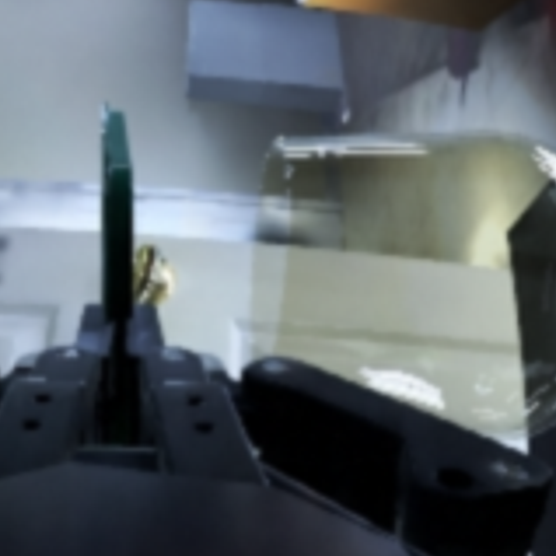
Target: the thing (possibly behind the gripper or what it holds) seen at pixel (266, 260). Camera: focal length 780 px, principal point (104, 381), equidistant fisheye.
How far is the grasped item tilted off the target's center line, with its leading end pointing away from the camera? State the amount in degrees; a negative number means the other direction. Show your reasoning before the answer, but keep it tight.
If it were straight, the grasped item would be seen about 92° from end-on
It's seen about 88° from end-on
Its rear end leans 92 - 88 = 4° toward the camera, so its leading end points away from the camera
So: 4
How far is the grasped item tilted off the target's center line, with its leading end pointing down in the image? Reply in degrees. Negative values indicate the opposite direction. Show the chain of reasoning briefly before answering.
Leading end at (126, 285)
10 mm back along its center line: (89, 285)
If it were straight, that would be at (89, 282)
The difference has a component of 2.4 px down in the image
At about 3.64 px/mm, that's 2.4 / 3.64 = 0.7 mm
Its rear end leans asin(0.7 / 10) = 4° that way, so its leading end points up in the image
So: -4
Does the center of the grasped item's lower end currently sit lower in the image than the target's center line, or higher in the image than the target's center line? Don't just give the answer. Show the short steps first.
Leading end at (126, 285), target at (266, 260)
Gap along the axis ≈ 39.1 mm
Pushed straight on, it lands at (267, 295)
Its miss has a component of 34.9 px down in the image
Scale that way ≈ 3.57 px/mm
Offset = 34.9 / 3.57 = 9.8 mm
So: lower
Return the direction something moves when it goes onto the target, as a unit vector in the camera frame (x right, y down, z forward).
[1.00, 0.07, -0.05]
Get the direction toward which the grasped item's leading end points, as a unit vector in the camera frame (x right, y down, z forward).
[1.00, -0.01, 0.01]
